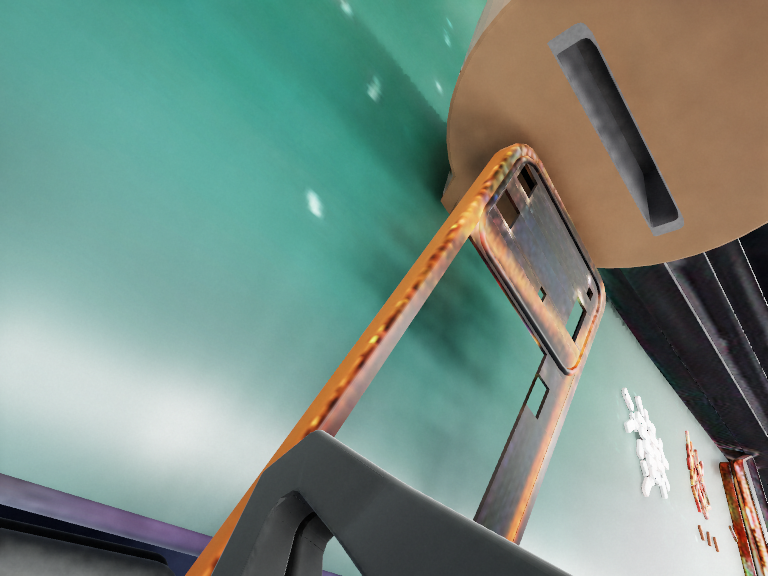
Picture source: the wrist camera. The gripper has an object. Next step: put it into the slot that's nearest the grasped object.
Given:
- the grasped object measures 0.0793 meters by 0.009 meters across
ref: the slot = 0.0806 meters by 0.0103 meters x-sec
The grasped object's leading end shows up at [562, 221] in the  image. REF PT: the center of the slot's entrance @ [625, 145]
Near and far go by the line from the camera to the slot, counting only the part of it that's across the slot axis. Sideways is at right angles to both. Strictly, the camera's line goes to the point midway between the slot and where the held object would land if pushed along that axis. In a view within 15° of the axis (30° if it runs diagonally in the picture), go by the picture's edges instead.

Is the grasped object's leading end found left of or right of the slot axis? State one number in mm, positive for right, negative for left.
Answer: -21.3
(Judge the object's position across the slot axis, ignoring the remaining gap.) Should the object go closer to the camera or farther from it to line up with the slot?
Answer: Closer
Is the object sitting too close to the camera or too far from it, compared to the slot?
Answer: Too far
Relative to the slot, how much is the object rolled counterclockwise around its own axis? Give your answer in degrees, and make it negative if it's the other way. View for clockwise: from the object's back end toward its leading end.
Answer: -1
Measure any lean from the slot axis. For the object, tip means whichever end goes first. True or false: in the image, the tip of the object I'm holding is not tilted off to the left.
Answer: True
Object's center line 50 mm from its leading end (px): [516, 313]
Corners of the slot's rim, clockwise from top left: [556, 55], [590, 33], [681, 218], [651, 228]
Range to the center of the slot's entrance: 18.0 cm
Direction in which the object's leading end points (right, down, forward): [0.52, -0.68, 0.52]
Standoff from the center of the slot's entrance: 10.4 mm
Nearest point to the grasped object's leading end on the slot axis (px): [627, 162]
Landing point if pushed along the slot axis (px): [563, 204]
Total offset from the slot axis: 31.5 mm
